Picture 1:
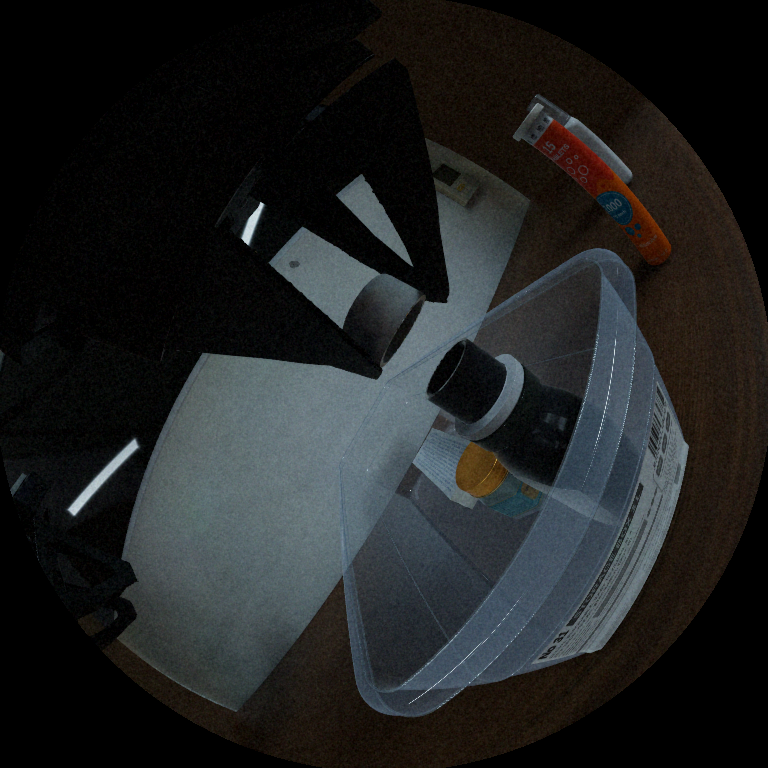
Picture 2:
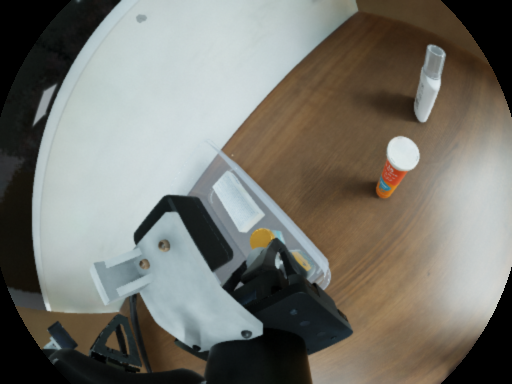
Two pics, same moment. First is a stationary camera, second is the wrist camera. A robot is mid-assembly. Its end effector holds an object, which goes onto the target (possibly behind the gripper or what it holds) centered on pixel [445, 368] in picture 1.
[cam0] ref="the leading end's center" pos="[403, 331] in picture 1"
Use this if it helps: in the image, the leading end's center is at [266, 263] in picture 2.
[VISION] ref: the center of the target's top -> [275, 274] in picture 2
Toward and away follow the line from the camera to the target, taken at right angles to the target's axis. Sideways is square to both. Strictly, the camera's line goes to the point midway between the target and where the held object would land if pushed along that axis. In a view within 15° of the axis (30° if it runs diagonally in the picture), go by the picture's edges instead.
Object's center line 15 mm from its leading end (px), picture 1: [367, 310]
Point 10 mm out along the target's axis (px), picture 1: [418, 350]
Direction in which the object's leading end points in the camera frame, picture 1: [0.84, 0.54, -0.10]
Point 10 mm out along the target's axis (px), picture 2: [271, 276]
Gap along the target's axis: 15.7 mm
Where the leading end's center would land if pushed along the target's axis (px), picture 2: [273, 261]
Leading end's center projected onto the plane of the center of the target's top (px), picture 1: [440, 355]

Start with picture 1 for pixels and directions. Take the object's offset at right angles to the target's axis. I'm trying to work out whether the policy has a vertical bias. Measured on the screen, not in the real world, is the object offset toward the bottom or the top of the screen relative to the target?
Top

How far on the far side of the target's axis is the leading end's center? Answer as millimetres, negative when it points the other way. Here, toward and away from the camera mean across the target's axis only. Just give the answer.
15.0

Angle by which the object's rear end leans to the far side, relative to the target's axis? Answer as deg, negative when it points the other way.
11
